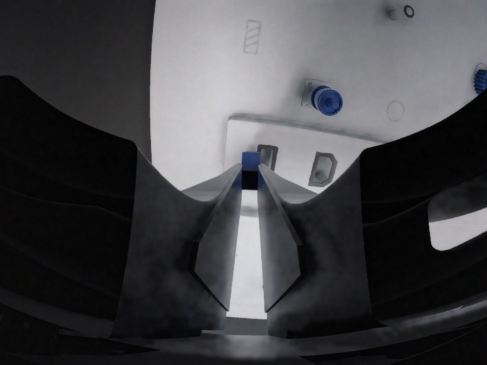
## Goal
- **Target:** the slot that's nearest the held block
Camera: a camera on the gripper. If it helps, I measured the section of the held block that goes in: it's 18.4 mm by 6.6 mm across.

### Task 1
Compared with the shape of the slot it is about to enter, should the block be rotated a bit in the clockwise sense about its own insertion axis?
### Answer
Yes
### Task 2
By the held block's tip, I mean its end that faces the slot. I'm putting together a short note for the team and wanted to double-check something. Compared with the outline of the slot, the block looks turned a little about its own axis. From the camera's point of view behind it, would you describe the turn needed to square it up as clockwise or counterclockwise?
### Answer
Clockwise
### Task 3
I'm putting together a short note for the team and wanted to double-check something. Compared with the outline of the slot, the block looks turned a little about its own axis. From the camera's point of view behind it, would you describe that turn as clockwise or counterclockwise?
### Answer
Counterclockwise
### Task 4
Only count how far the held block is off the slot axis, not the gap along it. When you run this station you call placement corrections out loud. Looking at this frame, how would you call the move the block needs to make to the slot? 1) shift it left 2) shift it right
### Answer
2
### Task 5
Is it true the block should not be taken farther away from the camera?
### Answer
No
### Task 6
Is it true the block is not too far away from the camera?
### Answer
Yes
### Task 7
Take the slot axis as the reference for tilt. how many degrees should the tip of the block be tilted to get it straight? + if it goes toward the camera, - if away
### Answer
+10°
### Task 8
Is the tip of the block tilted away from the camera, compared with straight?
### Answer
Yes
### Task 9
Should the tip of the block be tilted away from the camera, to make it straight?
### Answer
No
